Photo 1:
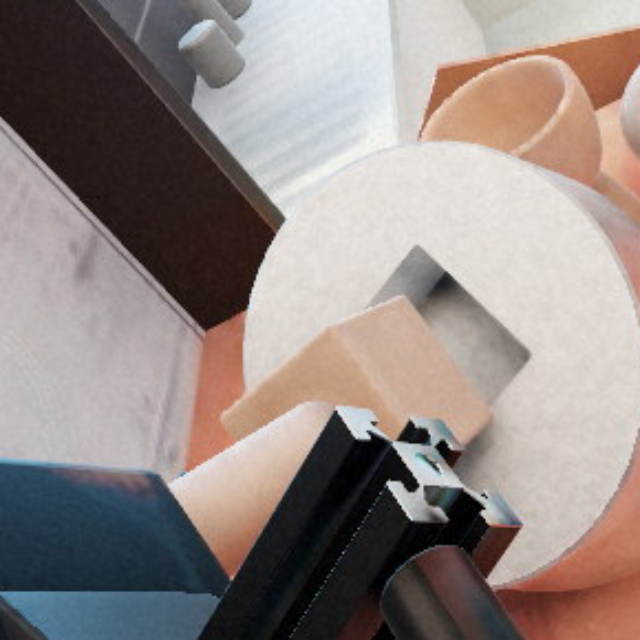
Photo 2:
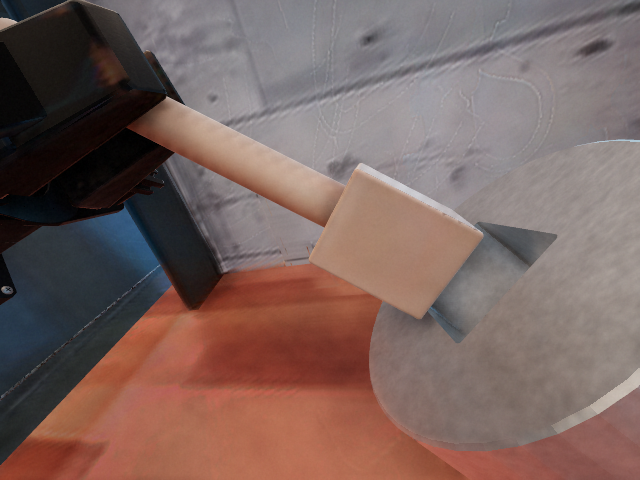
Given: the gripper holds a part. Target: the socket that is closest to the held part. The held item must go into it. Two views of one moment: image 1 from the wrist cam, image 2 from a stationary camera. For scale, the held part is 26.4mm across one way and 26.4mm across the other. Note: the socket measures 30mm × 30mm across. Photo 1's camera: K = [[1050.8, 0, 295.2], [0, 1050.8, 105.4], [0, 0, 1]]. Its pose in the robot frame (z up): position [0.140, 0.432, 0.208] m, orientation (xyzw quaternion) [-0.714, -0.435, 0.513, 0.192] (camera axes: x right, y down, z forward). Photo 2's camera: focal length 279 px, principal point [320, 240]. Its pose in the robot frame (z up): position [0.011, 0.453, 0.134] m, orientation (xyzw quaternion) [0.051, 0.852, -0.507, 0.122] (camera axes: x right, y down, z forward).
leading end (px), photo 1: [396, 394]
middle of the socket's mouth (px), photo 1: [423, 357]
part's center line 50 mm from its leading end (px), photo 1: [268, 478]
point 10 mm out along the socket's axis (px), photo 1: [399, 358]
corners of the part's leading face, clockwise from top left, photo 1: [304, 374], [405, 292], [497, 416], [388, 496]
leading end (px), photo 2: [438, 260]
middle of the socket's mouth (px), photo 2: [469, 272]
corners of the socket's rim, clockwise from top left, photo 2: [478, 221], [560, 234], [457, 345], [413, 295]
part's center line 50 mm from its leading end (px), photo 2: [282, 179]
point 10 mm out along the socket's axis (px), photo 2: [440, 249]
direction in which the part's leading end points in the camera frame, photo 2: [0.89, 0.46, -0.01]
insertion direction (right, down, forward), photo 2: [0.79, 0.60, 0.08]
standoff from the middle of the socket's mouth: 5.0 mm
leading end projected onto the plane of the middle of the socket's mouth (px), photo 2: [452, 271]
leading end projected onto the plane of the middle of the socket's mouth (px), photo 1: [408, 393]
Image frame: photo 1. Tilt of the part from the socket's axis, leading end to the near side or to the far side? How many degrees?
far side, 4.0°
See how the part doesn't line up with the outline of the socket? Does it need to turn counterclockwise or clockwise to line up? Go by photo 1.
counterclockwise
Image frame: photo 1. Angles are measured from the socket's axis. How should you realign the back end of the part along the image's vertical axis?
Tilt it up
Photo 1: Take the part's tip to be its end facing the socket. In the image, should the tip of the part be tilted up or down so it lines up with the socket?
down
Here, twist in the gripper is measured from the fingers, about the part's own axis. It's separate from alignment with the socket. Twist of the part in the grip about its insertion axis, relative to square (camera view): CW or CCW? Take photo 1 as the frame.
CW
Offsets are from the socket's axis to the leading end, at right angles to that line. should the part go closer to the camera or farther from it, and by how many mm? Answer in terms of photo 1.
closer to the camera, 3.7 mm
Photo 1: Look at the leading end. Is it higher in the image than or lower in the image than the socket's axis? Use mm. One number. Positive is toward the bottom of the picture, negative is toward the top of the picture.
6.1
